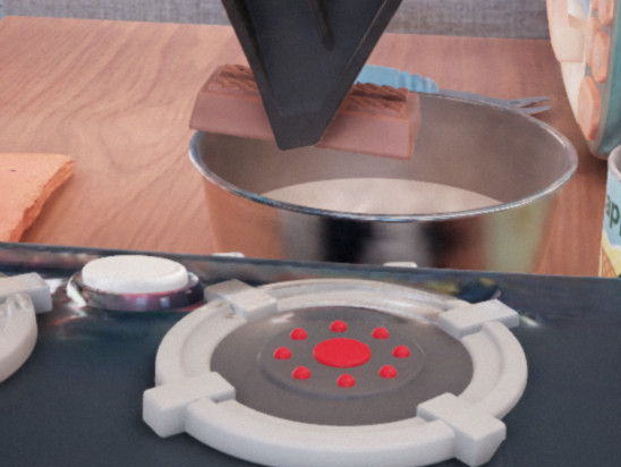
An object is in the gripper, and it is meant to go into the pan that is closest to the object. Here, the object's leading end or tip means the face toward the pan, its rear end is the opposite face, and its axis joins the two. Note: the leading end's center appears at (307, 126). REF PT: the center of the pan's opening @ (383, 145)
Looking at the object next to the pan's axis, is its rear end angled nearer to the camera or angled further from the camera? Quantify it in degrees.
Nearer, 1.5 degrees
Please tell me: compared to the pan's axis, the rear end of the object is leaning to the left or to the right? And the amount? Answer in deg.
Right, 4.6 degrees
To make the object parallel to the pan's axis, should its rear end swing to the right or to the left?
Left
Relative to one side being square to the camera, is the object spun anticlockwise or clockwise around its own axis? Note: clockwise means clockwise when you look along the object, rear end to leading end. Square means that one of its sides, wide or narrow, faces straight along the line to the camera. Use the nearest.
Clockwise
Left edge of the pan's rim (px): (197, 141)
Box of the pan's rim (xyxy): [198, 90, 569, 213]
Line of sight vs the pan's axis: 70.9 degrees
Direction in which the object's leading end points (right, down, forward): [-0.10, 0.91, 0.41]
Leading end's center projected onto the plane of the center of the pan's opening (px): (307, 143)
